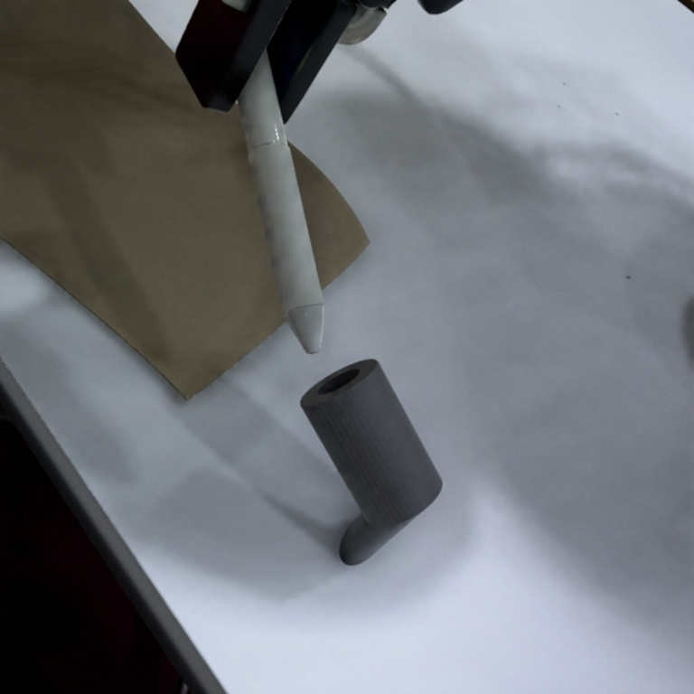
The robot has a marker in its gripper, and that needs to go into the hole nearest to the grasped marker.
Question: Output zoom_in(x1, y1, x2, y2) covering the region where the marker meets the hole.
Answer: zoom_in(190, 180, 440, 430)
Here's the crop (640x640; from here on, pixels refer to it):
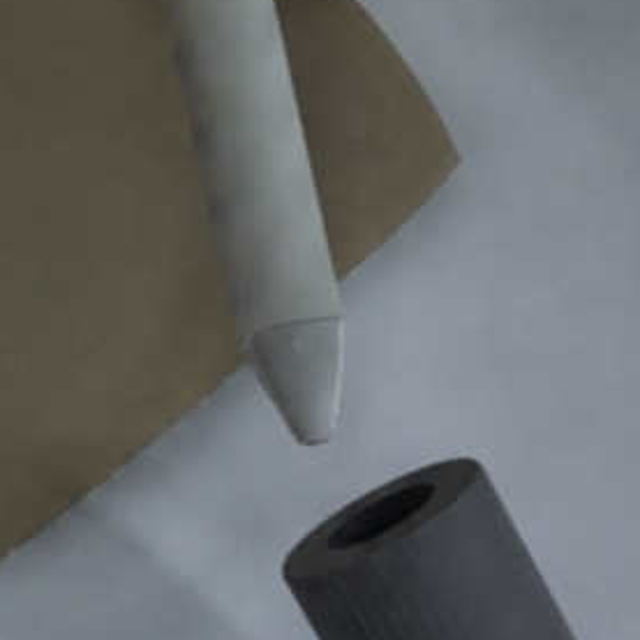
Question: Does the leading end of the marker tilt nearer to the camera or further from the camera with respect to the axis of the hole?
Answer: Nearer
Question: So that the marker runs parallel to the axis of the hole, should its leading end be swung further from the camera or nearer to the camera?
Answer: Further
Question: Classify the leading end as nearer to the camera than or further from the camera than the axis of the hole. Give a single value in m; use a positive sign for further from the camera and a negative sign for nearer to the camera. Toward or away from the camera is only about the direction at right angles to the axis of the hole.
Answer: -0.001
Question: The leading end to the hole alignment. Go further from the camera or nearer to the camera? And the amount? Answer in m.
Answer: 0.001 m further
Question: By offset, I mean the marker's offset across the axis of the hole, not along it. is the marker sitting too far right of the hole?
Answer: no
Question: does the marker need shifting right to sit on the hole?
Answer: yes
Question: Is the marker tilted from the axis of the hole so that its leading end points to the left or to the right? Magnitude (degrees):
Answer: 17° left
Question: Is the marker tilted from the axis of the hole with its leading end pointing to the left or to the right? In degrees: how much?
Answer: 17° left
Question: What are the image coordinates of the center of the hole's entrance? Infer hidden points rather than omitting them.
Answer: [380, 516]
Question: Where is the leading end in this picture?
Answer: [315, 443]
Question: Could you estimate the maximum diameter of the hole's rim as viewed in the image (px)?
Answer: 124
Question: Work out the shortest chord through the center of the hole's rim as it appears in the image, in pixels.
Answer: 31
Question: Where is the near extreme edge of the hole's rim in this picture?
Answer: [388, 530]
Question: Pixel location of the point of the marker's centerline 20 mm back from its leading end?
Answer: [271, 241]
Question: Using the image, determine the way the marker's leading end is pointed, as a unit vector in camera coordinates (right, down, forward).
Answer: [0.22, 0.97, -0.08]
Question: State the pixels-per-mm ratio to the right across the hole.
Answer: 10.3
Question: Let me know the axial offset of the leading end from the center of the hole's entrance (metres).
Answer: 0.010
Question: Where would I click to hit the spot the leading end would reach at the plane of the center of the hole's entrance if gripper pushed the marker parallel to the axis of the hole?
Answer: [363, 529]
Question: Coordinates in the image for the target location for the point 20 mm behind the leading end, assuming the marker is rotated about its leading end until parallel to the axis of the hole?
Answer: [212, 259]
